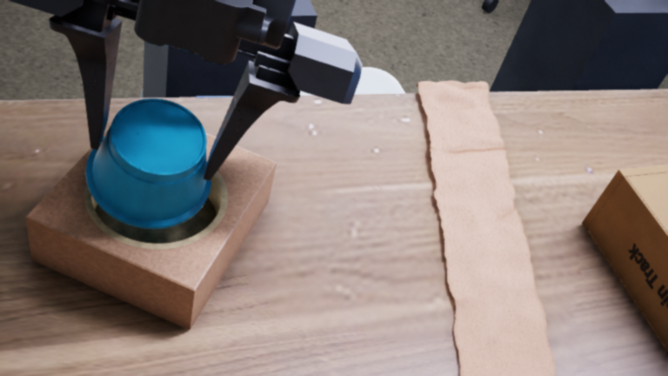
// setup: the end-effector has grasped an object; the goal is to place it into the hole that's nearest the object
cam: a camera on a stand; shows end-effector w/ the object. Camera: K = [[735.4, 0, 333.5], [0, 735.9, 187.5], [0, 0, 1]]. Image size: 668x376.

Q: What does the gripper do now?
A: Swing the object's tail end 6° left and 9° to the far side, pivoting on its bottom. Move the object 5.3 mm right and 7.1 mm to the near side. Then push it straight in.
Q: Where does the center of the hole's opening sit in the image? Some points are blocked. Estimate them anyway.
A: (157, 193)
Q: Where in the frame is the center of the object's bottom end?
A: (149, 176)
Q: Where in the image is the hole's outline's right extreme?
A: (221, 196)
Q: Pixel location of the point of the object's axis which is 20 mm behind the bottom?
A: (154, 157)
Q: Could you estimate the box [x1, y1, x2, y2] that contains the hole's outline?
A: [91, 149, 221, 243]
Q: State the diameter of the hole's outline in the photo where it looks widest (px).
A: 130
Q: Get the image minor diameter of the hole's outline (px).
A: 94
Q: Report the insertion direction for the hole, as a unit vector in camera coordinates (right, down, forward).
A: [-0.20, 0.67, 0.71]
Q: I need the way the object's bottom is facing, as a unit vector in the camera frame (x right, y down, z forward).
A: [-0.33, 0.54, 0.78]
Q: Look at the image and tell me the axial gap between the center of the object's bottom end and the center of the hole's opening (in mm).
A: 8.0
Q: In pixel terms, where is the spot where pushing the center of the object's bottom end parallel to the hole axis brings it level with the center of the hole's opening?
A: (149, 184)
